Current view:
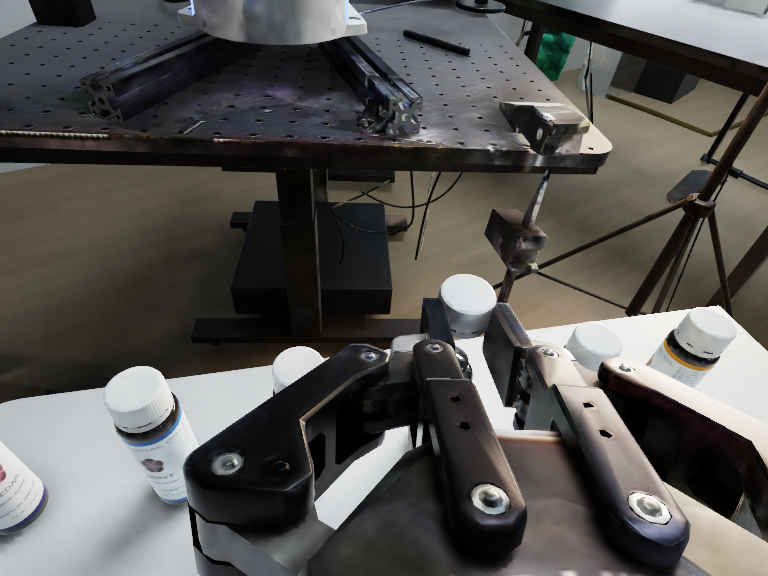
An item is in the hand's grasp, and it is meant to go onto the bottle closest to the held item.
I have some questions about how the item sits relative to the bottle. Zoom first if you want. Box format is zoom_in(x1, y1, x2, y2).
zoom_in(400, 270, 530, 400)
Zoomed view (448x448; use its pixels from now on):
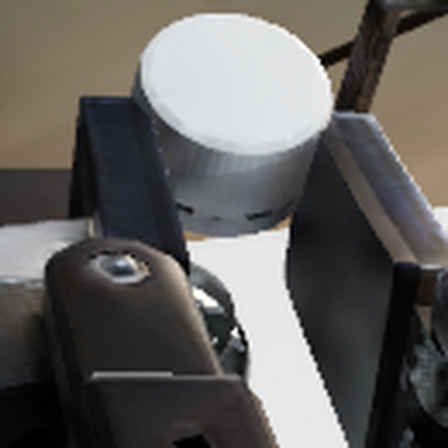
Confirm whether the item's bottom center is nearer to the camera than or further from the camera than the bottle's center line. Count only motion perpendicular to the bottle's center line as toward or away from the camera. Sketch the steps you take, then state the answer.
Bottom at (212, 162), bottle at (172, 305)
Gap along the axis ≈ 28.7 mm
Pushed straight on, it lands at (171, 319)
Its miss has a component of 14.6 px nearer to the camera
Scale that way ≈ 6.17 px/mm
Offset = 14.6 / 6.17 = 2.4 mm
Final answer: nearer
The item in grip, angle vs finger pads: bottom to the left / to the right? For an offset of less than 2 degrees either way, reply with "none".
none
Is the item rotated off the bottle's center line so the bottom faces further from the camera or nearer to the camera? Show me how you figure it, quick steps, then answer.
If it were straight, the item would be seen about 45° from end-on
It's seen about 41° from end-on
Its upper end leans 45 - 41 = 4° nearer to the camera, so its bottom points further from the camera
Final answer: further
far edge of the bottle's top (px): (184, 258)
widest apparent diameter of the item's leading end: 193 px
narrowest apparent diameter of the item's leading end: 142 px
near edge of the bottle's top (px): (159, 354)
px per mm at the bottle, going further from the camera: 6.1
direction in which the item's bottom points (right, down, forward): [-0.05, 0.68, 0.73]
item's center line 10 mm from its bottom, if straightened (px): (229, 98)
